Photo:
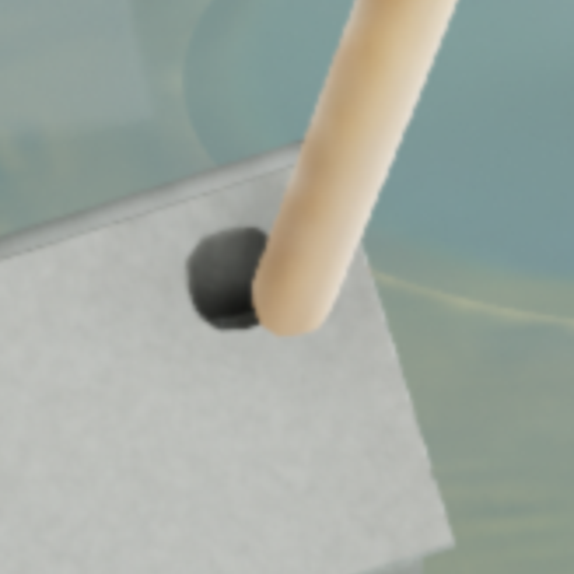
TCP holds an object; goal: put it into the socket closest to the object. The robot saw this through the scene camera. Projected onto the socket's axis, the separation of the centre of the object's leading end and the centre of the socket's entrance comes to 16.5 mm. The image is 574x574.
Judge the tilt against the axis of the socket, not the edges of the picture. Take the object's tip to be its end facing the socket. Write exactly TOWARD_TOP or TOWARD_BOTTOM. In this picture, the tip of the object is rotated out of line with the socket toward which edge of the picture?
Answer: TOWARD_BOTTOM

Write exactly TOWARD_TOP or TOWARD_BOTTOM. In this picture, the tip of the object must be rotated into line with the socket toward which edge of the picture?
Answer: TOWARD_TOP

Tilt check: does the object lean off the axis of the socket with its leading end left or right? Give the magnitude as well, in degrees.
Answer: Right, 1°

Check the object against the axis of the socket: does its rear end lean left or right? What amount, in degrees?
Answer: Left, 1°

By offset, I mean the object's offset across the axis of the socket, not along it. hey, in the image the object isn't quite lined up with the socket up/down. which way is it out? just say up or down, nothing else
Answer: down
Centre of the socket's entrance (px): (238, 279)
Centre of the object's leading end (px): (290, 300)
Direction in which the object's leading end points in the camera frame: [-0.07, 0.17, 0.98]
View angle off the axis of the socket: 7°
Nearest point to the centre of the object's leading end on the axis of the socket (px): (255, 292)
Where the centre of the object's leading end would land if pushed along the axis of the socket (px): (272, 286)
